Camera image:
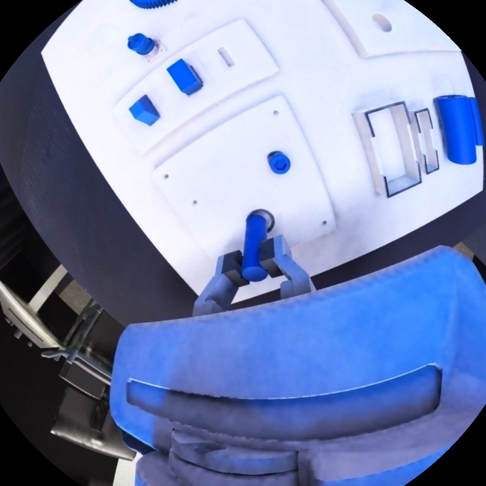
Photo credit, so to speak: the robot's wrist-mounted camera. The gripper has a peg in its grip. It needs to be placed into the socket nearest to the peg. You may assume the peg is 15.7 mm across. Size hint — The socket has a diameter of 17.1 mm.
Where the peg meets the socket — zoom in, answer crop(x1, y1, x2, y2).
crop(210, 210, 310, 310)
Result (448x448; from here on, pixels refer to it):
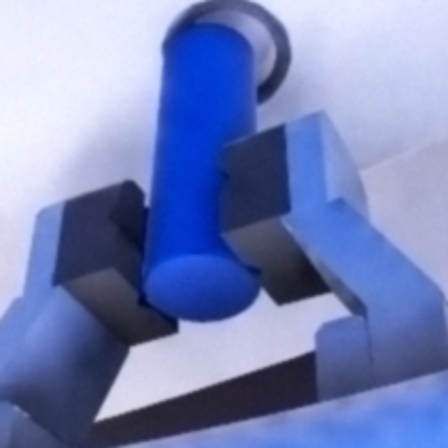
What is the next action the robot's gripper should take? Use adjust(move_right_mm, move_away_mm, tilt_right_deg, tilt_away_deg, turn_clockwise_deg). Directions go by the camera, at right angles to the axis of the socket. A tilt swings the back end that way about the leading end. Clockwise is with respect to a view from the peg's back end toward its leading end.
adjust(2.9, 0.4, 1, -11, 0)
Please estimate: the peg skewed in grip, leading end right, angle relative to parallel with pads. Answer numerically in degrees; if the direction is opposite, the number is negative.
0.0
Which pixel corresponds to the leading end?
[209, 58]
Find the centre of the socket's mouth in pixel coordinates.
[226, 55]
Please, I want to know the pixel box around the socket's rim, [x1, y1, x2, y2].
[176, 10, 275, 99]
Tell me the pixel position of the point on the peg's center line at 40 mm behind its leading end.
[203, 237]
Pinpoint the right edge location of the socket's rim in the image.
[276, 55]
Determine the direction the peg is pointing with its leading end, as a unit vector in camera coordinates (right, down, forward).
[0.07, -0.69, 0.72]
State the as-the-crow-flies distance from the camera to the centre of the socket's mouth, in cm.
15.5 cm
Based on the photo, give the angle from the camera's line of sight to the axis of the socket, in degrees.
26.5 degrees
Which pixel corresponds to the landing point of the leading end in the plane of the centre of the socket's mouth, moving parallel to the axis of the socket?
[209, 53]
